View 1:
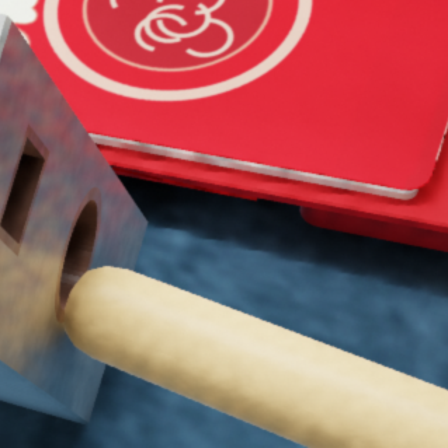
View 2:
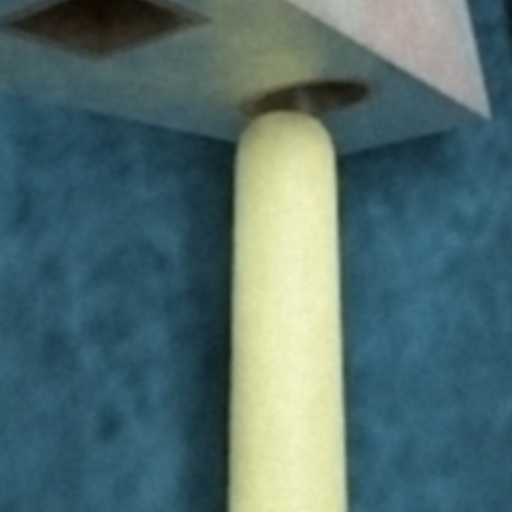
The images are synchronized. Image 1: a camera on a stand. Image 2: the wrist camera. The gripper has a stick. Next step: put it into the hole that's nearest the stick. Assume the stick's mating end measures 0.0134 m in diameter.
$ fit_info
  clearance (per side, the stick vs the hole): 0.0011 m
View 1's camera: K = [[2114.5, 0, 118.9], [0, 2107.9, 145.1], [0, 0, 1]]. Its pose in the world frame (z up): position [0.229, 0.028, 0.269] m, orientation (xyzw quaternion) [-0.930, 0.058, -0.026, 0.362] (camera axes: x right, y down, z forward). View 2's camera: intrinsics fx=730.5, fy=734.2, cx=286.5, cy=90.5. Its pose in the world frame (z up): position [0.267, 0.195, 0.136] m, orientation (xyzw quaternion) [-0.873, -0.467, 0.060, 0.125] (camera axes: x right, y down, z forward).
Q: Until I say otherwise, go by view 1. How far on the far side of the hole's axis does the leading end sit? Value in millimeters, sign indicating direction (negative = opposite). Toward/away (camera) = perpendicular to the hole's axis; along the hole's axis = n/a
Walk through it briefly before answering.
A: View 1: leading end at (71, 298), hole at (78, 254)
View 2: leading end at (285, 114), hole at (310, 99)
Let g be the gap along the axis, d the offset away from view 1's camera, and s the offset downward in view 1
s ≈ 6.1 mm
In view 1 it looks 0.6 mm out along the axis: 0.98 g + 0.22 d = 0.6
In view 2 it looks -3.8 mm across the axis (right is positive): 0.54 d - 0.84 s = -3.8
Solving: g = 0.1 mm, d = 2.5 mm
So: 2.5
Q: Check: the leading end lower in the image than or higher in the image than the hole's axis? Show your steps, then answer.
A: Leading end at (71, 298), hole at (78, 254)
Gap along the axis ≈ 0.1 mm
Pushed straight in, it lands at (71, 298)
Its miss has a component of 44.1 px toward the bottom of the picture
Scale that way ≈ 7.25 px/mm
Offset = 44.1 / 7.25 = 6.1 mm
So: Lower
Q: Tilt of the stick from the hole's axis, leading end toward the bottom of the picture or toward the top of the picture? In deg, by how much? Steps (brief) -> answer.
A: Leading end at (71, 298)
30 mm back along its center line: (270, 377)
If it were straight, that would be at (280, 355)
The difference has a component of 23.9 px toward the bottom of the picture
At about 7.43 px/mm, that's 23.9 / 7.43 = 3.2 mm
Its back end leans asin(3.2 / 30) = 6° that way, so its leading end points toward the top of the picture
So: 6° up
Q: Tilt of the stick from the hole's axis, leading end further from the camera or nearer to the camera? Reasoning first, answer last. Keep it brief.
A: Leading end at (71, 298)
30 mm back along its center line: (270, 377)
If it were straight, that would be at (280, 355)
The difference has a component of 1.8 px nearer to the camera
At about 0.88 px/mm, that's 1.8 / 0.88 = 2.0 mm
Its back end leans asin(2.0 / 30) = 4° that way, so its leading end points further from the camera
So: Further
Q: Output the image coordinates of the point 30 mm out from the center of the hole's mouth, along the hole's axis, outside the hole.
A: (289, 310)
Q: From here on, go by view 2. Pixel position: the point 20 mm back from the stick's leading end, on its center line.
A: (286, 264)
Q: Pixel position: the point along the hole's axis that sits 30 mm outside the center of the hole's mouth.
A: (347, 342)
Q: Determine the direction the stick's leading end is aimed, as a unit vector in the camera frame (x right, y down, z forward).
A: [-0.01, -0.96, 0.27]
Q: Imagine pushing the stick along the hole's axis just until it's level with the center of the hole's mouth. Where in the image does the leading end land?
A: (285, 113)
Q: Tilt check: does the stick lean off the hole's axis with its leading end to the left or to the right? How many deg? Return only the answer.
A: 7° right
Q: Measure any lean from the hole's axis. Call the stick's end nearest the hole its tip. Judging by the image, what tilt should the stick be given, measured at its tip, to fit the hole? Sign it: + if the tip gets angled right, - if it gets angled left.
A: -7°
